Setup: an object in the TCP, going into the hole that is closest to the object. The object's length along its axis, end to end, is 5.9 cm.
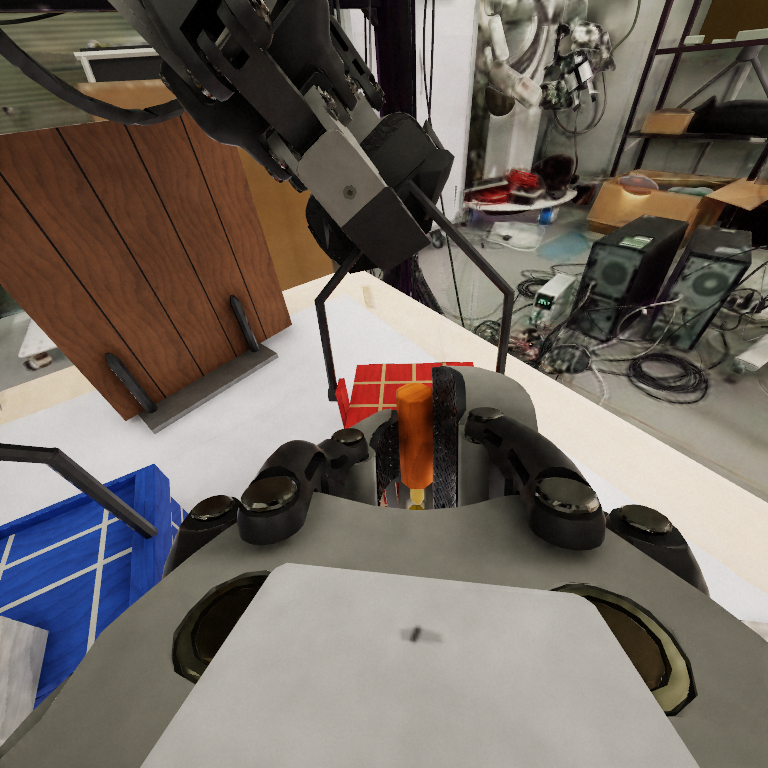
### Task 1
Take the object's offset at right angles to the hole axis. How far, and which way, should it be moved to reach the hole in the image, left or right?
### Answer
0.8 mm left

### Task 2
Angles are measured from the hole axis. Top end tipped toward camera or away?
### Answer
away

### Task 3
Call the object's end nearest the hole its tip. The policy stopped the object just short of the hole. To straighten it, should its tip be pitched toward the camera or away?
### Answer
Its tip should be pitched away from the camera.
